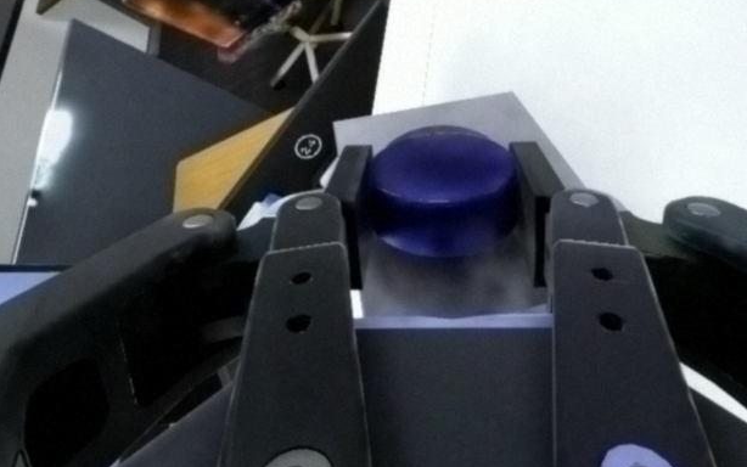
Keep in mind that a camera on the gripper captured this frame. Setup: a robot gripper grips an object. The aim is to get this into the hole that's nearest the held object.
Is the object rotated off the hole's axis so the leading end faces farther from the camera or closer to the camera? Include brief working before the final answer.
If it were straight, the object would be seen about 43° from end-on
It's seen about 55° from end-on
Its back end leans 55 - 43 = 12° farther from the camera, so its leading end points closer to the camera
Answer: closer

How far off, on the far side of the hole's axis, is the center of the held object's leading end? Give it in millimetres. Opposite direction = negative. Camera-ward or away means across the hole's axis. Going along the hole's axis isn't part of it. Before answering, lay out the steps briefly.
Leading end at (443, 211), hole at (441, 161)
Gap along the axis ≈ 6.1 mm
Pushed straight in, it lands at (443, 226)
Its miss has a component of 64.8 px closer to the camera
Scale that way ≈ 2.25 px/mm
Offset = 64.8 / 2.25 = 28.8 mm
Answer: -28.8
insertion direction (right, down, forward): [0.04, 0.81, 0.58]
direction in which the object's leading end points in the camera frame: [0.04, 0.92, 0.40]
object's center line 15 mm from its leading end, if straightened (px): (442, 171)
